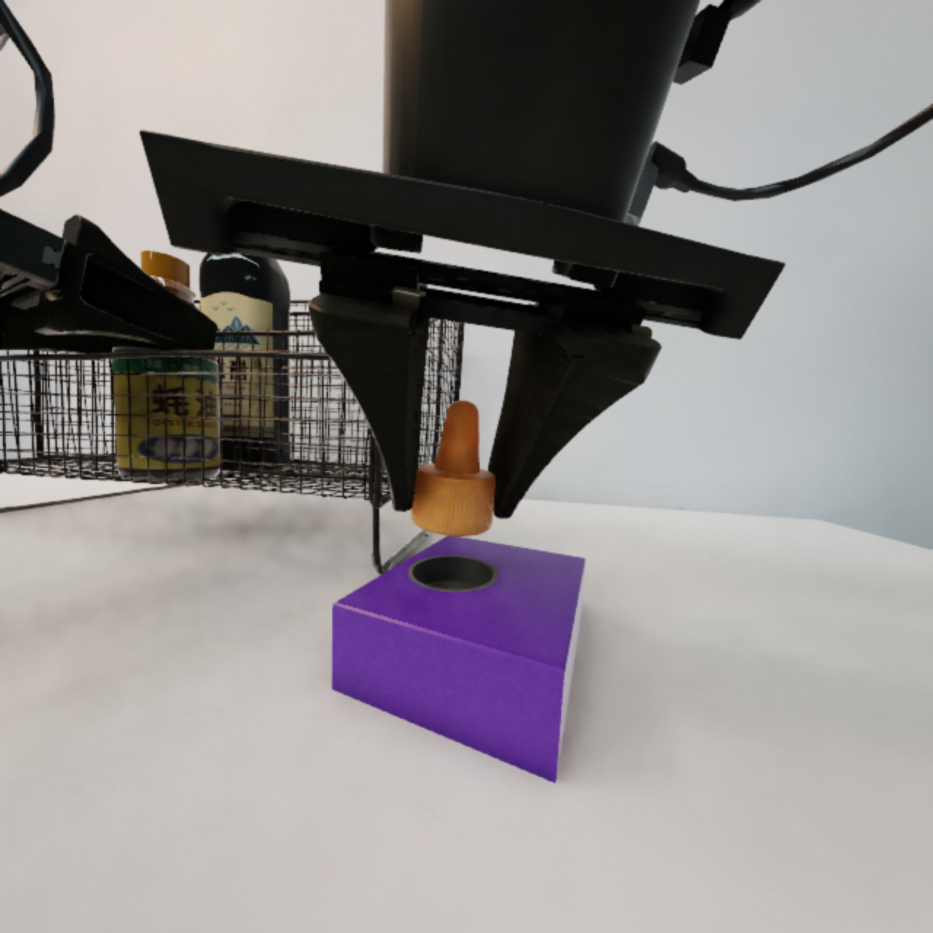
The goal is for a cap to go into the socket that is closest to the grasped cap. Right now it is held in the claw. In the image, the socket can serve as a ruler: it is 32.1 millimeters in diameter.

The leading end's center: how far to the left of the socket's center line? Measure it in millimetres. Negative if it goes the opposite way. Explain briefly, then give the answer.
Leading end at (451, 520), socket at (453, 571)
Gap along the axis ≈ 20.9 mm
Pushed straight in, it lands at (449, 572)
Its miss has a component of 4.0 px left
Scale that way ≈ 2.53 px/mm
Offset = 4.0 / 2.53 = 1.6 mm
Final answer: 1.6
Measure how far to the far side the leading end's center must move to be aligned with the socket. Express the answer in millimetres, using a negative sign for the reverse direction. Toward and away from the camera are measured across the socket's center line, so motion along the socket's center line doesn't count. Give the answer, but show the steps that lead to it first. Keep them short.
Leading end at (451, 520), socket at (453, 571)
Gap along the axis ≈ 20.9 mm
Pushed straight in, it lands at (449, 572)
Its miss has a component of 1.8 px to the near side
Scale that way ≈ 1.02 px/mm
Offset = 1.8 / 1.02 = 1.8 mm
Final answer: 1.8
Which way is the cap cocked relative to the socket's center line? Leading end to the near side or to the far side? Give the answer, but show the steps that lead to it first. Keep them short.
If it were straight, the cap would be seen about 75° from end-on
It's seen about 71° from end-on
Its top leans 75 - 71 = 4° to the near side, so its leading end points to the far side
Final answer: far side
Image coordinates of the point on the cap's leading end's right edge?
(491, 524)
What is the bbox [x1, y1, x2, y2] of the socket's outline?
[412, 556, 493, 589]
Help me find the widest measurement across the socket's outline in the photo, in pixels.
81
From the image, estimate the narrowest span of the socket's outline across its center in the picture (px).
33
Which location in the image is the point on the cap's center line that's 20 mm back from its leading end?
(456, 470)
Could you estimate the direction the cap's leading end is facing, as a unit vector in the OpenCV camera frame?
[-0.11, 0.98, 0.18]
